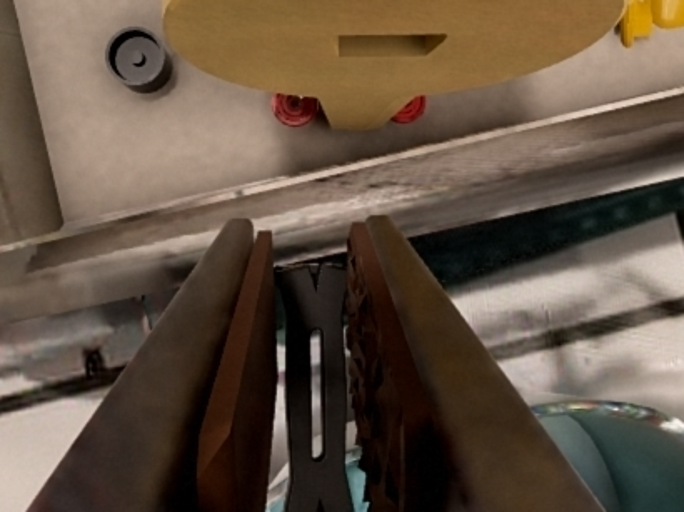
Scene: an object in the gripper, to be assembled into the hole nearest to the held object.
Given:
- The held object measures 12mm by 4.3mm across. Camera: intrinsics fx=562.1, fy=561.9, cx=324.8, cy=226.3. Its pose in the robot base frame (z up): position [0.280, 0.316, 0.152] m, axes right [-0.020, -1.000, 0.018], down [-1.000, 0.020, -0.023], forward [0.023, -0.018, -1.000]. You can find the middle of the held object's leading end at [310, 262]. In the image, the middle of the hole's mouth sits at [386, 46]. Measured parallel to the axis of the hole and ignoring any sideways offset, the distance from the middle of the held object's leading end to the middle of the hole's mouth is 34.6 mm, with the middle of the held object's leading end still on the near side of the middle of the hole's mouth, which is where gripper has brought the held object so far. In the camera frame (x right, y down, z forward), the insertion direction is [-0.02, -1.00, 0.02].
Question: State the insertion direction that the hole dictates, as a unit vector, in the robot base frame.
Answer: [1.00, 0.00, 0.00]

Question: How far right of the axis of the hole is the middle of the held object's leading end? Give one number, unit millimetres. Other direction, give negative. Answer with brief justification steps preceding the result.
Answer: Leading end at [310, 262], hole at [386, 46]
Gap along the axis ≈ 34.6 mm
Pushed straight in, it lands at [306, 42]
Its miss has a component of 79.5 px left
Scale that way ≈ 6.29 px/mm
Offset = 79.5 / 6.29 = 12.6 mm
Answer: -12.6

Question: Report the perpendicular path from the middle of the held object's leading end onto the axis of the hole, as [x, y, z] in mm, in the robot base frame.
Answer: [0.0, -12.8, -2.2]

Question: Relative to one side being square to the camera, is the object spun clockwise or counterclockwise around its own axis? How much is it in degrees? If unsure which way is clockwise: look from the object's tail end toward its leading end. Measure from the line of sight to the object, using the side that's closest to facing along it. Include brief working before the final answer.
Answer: Across its leading end, its midline runs from [273, 264] to [345, 261]
Square to the camera, that would run from [272, 263] to [349, 262]
So it's rolled about 21° clockwise
Answer: Clockwise, 21°

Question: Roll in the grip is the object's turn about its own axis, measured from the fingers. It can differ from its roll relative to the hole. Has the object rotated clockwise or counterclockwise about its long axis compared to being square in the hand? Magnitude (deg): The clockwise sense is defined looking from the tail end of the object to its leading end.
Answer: Clockwise, 21°

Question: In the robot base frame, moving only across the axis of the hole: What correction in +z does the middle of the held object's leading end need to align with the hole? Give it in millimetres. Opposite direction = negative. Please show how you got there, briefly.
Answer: Move right ≈ 12.6 mm, along [0.00, -1.00, 0.06]
Move away from the camera ≈ 3.0 mm, along [0.00, -0.06, -1.00]
z: 12.6 × 0.06 + 3.0 × -1.0 = -2.2 mm
Answer: -2.2

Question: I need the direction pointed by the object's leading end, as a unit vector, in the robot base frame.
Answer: [1.00, 0.00, 0.02]

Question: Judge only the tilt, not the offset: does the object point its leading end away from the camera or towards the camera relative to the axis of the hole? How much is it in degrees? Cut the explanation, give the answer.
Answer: Towards, 1°

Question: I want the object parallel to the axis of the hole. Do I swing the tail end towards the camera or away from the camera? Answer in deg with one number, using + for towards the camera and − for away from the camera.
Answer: 1

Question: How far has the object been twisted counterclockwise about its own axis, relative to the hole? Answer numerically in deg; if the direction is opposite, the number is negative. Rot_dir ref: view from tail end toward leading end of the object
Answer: -22

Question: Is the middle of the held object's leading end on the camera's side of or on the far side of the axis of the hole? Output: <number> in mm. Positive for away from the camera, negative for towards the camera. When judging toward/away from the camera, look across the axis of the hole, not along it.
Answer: -3.0

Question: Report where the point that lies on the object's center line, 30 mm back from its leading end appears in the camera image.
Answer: [314, 456]

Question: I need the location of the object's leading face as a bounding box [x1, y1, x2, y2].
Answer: [275, 261, 349, 265]

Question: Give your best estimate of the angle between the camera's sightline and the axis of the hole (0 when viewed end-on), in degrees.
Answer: 71°

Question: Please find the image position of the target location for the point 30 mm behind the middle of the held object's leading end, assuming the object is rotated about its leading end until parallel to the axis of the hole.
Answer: [314, 457]
